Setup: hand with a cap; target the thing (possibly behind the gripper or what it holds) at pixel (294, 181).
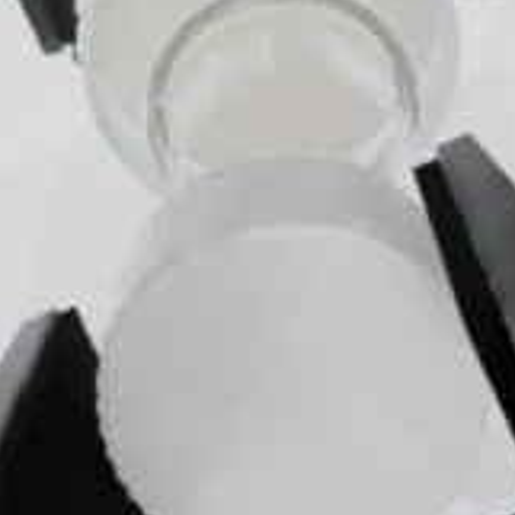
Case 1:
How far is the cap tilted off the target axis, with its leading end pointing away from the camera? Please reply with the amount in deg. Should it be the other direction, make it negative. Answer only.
+7.0
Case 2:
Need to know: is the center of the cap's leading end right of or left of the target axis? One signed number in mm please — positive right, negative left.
-3.2
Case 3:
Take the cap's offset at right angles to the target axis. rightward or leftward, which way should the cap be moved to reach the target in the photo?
rightward
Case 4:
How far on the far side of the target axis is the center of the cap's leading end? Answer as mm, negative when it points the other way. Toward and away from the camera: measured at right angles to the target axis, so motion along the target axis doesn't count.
+1.4
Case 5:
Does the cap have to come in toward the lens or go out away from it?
in
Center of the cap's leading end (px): (289, 315)
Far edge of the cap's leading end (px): (314, 474)
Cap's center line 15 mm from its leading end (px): (293, 383)
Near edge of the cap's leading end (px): (262, 149)
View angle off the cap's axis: 25.7°
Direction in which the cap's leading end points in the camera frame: [0.00, -0.16, 0.99]
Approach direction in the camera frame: [-0.05, -0.27, 0.96]
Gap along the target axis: 28.2 mm
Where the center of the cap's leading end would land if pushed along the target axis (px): (271, 194)
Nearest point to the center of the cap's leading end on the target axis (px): (316, 299)
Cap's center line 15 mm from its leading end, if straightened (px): (301, 399)
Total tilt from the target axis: 7.2°
